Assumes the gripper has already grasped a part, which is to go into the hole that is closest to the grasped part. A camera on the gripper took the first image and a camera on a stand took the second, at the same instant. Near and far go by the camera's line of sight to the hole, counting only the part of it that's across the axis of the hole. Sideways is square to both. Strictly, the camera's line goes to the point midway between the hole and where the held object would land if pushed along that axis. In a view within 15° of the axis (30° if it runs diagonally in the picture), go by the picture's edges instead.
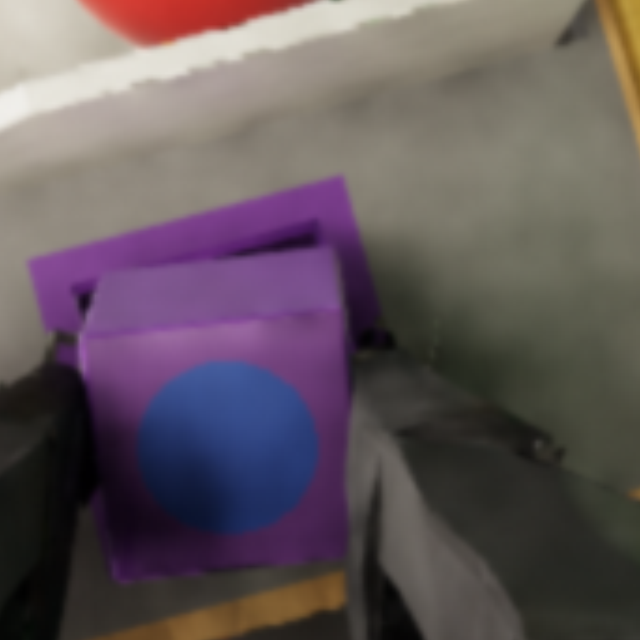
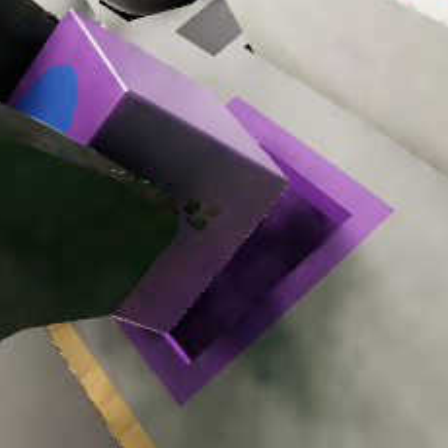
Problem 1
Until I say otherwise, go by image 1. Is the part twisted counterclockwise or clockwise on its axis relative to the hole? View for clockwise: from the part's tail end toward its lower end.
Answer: clockwise
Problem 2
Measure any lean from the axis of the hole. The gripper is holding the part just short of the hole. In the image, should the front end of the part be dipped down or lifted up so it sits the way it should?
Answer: down
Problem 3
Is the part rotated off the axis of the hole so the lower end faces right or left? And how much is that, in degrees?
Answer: right, 1°
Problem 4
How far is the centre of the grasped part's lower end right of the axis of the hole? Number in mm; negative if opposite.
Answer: 0
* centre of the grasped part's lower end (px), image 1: [231, 371]
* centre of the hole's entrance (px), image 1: [227, 376]
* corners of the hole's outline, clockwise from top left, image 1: [69, 283], [322, 220], [387, 470], [131, 535]
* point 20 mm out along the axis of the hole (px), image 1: [228, 356]
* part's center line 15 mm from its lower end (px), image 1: [228, 422]
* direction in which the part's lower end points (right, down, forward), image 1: [0.03, -0.25, 0.97]
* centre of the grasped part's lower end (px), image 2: [192, 207]
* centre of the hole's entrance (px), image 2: [211, 231]
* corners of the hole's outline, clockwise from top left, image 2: [91, 243], [232, 121], [352, 218], [185, 366]
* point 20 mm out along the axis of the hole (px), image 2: [131, 126]
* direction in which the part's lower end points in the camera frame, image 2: [0.71, 0.30, 0.63]
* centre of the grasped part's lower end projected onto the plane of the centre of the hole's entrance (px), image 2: [212, 233]
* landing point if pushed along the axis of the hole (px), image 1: [231, 376]
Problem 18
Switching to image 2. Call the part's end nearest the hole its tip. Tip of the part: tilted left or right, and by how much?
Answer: Right by 21°
